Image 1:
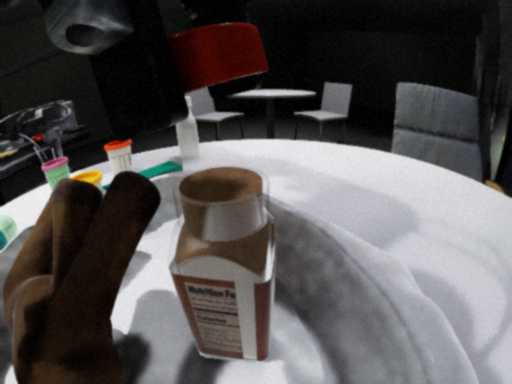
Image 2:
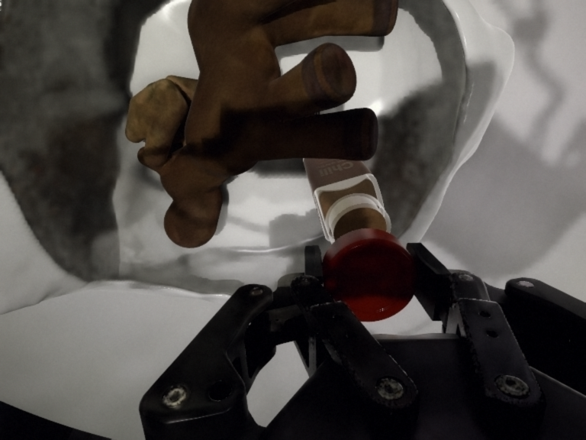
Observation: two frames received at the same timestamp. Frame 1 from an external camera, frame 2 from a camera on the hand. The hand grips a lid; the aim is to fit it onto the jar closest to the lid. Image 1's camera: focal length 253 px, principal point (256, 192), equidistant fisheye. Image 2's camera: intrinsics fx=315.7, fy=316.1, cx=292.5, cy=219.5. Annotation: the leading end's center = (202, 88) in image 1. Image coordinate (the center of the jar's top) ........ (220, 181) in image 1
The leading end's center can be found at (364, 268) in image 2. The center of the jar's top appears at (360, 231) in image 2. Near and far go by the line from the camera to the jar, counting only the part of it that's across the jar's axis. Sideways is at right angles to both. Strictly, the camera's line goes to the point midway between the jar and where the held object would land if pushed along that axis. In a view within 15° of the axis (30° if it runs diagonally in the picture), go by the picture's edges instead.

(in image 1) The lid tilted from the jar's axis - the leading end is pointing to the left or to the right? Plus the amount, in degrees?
right, 12.0 degrees

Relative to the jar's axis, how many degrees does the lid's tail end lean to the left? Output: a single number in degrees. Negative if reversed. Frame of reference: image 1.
12.0

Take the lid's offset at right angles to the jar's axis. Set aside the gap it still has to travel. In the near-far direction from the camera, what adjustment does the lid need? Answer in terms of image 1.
Move it farther from the camera.
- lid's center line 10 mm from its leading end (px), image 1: (194, 59)
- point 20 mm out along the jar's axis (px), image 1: (216, 130)
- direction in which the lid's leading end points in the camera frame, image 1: [0.24, 0.87, 0.43]
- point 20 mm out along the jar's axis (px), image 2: (369, 250)
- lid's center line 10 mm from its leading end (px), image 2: (369, 278)
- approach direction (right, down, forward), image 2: [-0.07, -0.49, 0.87]
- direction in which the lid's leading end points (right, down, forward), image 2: [0.02, -0.31, 0.95]
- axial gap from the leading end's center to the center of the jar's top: 35.8 mm
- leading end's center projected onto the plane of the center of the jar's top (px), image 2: (349, 232)
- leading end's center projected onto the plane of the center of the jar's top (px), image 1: (211, 188)
